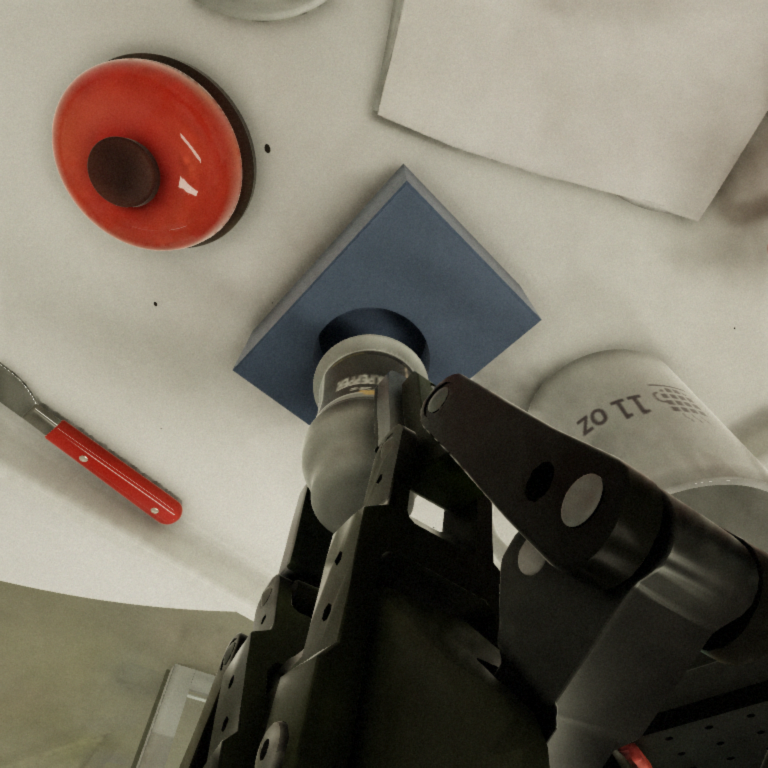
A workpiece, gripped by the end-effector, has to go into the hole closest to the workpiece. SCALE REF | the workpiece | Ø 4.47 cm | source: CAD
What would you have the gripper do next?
Swing the workpiece's tail end 5° away from the camera, pivoting on its leading end. Then guide it straight in.
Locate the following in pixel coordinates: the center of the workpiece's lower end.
(371, 387)
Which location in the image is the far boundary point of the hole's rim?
(369, 410)
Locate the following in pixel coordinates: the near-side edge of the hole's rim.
(373, 307)
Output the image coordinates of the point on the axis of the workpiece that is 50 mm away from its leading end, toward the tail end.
(365, 462)
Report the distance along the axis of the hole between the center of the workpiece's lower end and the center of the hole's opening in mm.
20.0 mm
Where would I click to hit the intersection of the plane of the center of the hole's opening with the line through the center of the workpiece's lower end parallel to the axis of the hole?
(372, 362)
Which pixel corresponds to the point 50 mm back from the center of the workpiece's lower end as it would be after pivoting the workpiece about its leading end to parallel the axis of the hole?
(367, 474)
